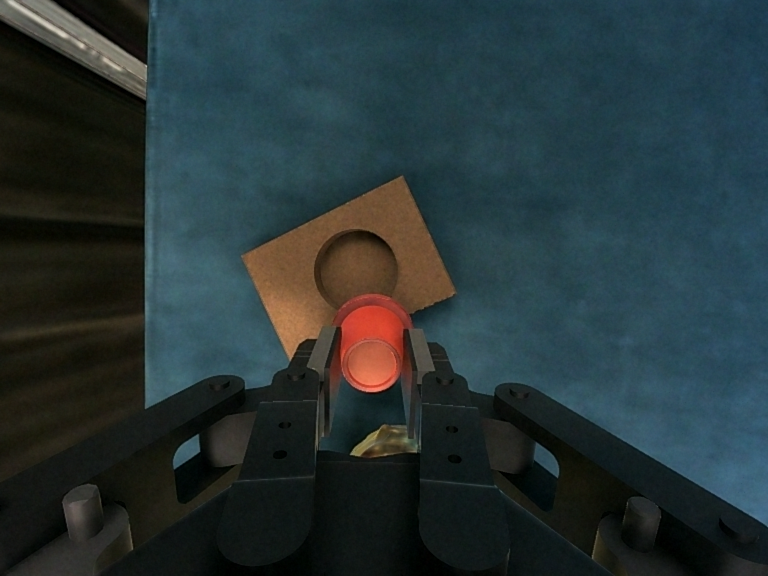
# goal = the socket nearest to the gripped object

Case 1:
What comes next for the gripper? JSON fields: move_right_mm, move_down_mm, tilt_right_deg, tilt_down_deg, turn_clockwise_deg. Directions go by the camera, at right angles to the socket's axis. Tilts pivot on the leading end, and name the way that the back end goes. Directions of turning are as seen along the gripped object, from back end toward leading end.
{"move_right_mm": -8.0, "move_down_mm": -24.4, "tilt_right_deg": -8, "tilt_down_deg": -11, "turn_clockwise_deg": 0}
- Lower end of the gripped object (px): (372, 333)
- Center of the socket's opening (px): (355, 272)
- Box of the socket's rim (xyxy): [313, 228, 398, 314]
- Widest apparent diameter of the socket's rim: 86 px
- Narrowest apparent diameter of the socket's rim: 84 px
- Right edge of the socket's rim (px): (398, 272)
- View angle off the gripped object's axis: 21 deg
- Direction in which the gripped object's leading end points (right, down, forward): [-0.02, -0.25, 0.97]
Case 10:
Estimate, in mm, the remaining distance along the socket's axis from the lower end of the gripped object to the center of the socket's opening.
Unclear from nearly end-on: roughly 4 to 23 mm. A side view would settle it.
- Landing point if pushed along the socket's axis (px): (374, 330)
